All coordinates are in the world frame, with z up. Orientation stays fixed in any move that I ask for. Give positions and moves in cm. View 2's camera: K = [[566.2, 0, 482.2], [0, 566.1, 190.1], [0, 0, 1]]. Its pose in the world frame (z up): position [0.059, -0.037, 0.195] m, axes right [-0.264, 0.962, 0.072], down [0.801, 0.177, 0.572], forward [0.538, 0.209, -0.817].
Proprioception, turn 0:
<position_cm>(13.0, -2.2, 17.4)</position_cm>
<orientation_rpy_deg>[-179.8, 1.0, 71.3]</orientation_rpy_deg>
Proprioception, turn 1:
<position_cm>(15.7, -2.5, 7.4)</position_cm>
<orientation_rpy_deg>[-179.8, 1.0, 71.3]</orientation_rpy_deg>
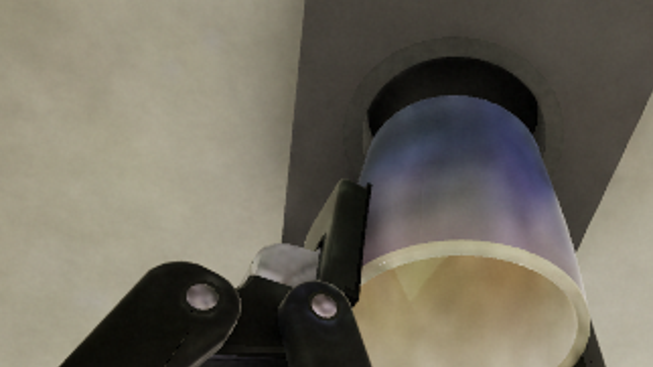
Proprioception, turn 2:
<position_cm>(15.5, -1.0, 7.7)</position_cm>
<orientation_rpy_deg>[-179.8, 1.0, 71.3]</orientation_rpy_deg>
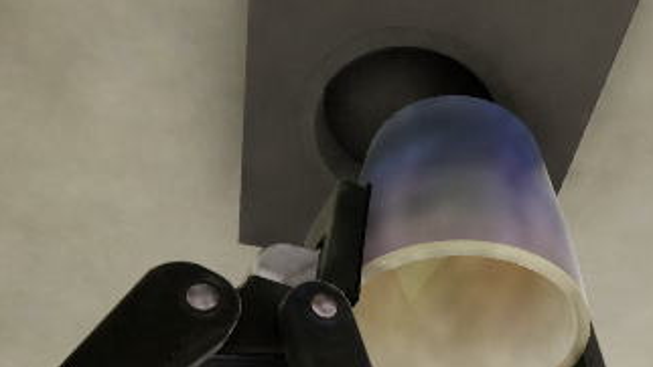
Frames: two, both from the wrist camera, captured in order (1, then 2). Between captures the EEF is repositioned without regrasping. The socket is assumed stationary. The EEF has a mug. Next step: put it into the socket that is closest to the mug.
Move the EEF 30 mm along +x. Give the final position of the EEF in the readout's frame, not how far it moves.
(18.5, -1.0, 7.7)
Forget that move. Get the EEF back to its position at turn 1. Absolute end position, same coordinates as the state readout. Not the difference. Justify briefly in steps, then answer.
Now at (15.5, -1.0, 7.7)
Move by (0.2, -1.5, -0.3)
x: 15.5 + 0.2 = 15.7
y: -1.0 - 1.5 = -2.5
z: 7.7 - 0.3 = 7.4
So: (15.7, -2.5, 7.4)
